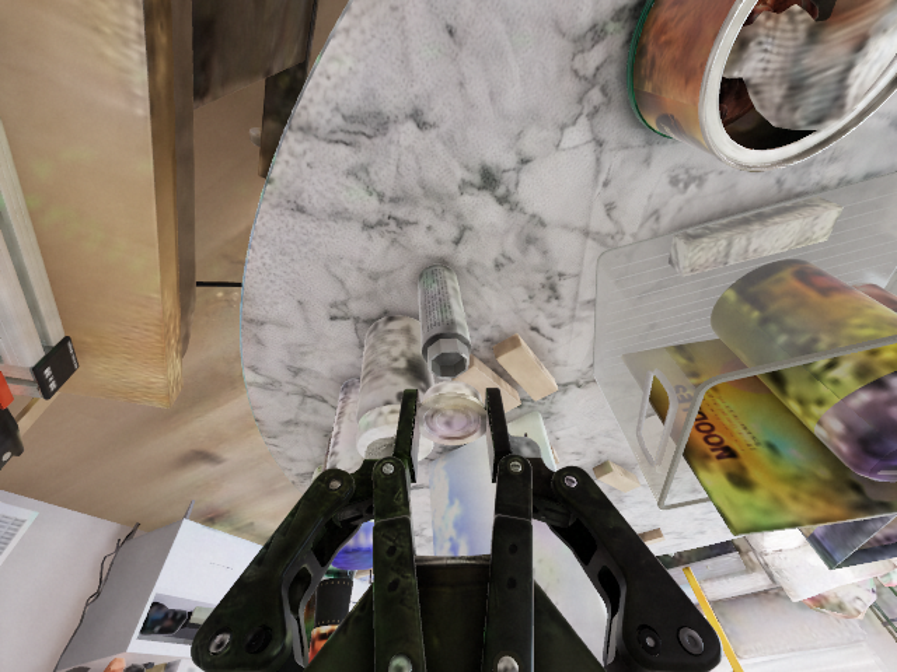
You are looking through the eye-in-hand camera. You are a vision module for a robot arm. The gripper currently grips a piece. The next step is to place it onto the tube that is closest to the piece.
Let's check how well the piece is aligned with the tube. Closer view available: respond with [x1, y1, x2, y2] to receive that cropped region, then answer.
[390, 310, 540, 460]
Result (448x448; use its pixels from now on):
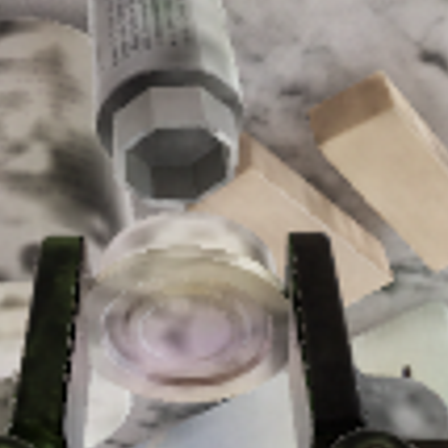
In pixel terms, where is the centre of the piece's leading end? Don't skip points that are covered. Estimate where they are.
(188,272)
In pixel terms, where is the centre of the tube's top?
(177,164)
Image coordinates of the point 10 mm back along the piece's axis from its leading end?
(186,320)
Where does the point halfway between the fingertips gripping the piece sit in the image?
(185,268)
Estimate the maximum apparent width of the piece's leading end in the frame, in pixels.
175 px
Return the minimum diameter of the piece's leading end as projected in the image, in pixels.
118 px
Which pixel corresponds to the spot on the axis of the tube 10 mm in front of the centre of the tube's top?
(182,205)
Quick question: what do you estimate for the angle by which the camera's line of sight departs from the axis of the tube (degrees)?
46°
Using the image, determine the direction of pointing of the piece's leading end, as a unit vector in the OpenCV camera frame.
[0.03, -0.61, 0.79]
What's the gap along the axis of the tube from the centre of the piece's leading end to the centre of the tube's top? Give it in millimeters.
26.1 mm
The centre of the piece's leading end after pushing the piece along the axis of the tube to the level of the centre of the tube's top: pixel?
(173,159)
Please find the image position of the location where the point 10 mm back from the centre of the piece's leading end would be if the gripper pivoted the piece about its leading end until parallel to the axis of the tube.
(195,322)
